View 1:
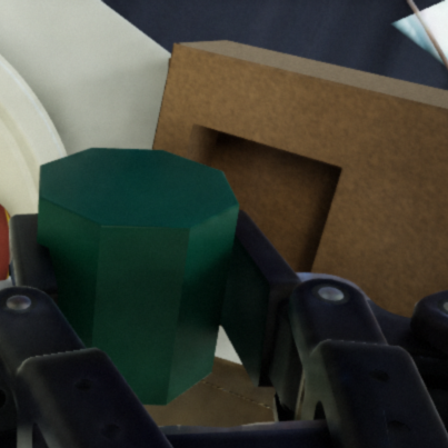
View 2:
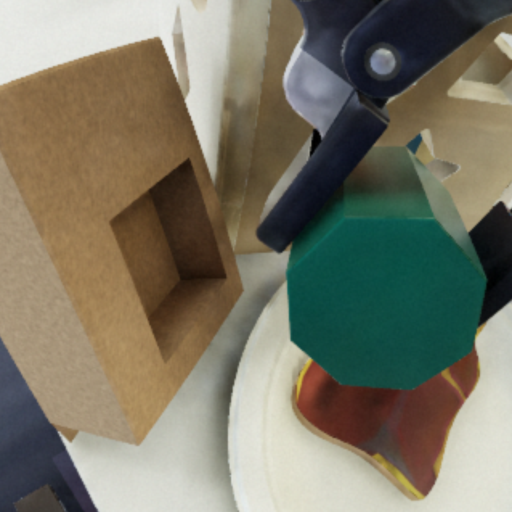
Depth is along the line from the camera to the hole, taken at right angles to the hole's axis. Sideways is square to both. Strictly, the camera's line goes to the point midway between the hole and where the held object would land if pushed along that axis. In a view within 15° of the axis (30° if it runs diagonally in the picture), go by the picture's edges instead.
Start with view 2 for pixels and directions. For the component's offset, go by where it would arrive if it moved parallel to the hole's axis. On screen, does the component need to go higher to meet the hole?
Yes

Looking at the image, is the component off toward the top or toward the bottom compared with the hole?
It's off toward the bottom of the image.

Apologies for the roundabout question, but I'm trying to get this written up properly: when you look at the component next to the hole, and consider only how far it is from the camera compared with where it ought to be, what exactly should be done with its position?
Move it farther from the camera

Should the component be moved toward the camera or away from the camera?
away from the camera

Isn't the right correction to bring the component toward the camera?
No

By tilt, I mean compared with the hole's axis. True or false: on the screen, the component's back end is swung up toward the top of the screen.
False

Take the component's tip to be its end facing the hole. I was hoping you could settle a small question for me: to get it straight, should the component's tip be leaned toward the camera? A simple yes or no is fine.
No

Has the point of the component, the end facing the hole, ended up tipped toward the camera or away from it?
Toward the camera

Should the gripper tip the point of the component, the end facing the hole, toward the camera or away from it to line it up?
Away from it
